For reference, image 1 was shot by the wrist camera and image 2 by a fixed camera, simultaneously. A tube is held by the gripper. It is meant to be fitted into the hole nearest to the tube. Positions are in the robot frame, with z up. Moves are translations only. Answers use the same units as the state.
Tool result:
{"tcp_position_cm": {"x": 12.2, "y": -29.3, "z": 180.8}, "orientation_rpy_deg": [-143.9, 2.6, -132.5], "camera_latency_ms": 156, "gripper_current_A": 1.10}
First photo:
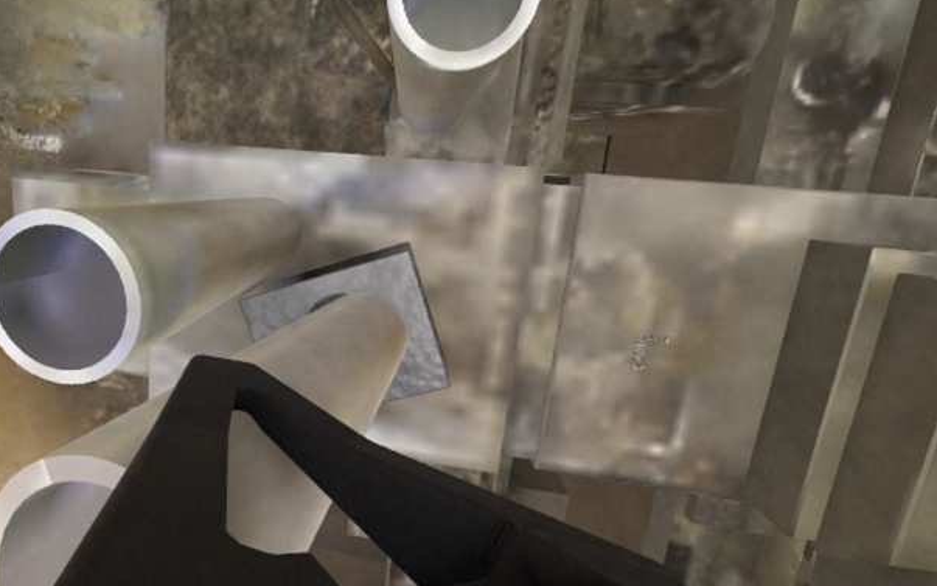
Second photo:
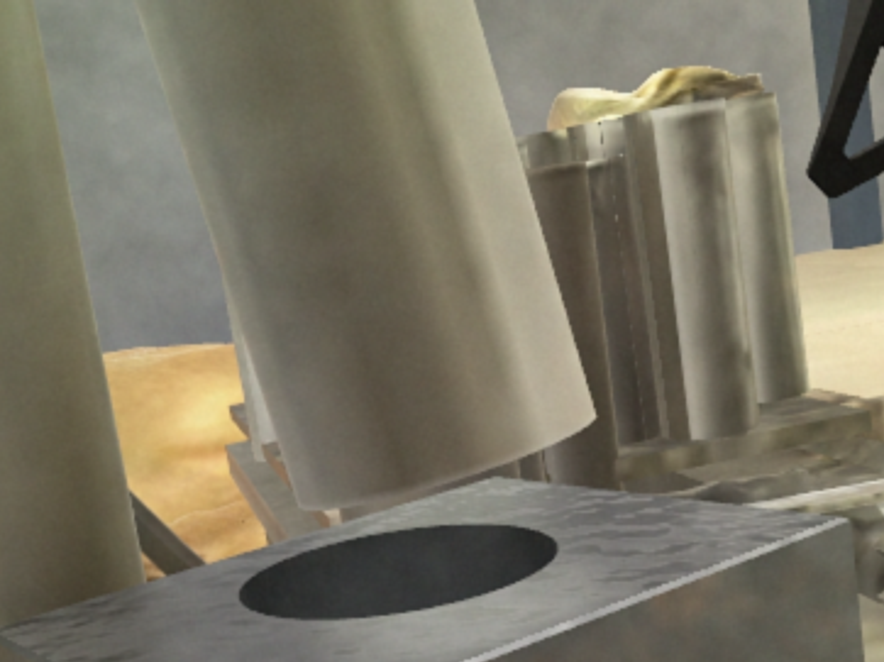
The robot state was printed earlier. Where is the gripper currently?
{"x": 12.2, "y": -29.3, "z": 180.8}
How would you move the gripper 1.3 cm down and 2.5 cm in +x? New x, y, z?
{"x": 14.7, "y": -29.3, "z": 179.5}
